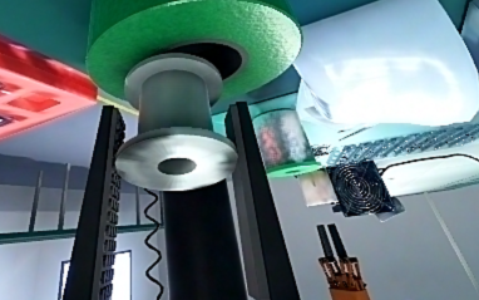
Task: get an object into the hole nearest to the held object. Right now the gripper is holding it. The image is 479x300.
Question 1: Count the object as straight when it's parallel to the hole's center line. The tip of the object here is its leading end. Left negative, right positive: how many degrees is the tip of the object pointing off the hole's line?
2°
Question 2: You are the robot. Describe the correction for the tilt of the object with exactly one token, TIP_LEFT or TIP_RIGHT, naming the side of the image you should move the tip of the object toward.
TIP_LEFT
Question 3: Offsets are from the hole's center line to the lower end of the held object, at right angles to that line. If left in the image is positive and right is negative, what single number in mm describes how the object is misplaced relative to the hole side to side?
+12.6 mm
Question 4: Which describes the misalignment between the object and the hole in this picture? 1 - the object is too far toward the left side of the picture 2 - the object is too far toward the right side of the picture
1
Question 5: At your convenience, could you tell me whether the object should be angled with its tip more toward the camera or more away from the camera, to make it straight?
Toward
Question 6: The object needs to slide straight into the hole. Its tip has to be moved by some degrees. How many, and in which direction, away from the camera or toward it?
14 degrees, toward the camera.
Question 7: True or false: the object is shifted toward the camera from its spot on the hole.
True
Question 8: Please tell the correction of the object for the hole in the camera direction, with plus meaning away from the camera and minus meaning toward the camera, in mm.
+3.5 mm
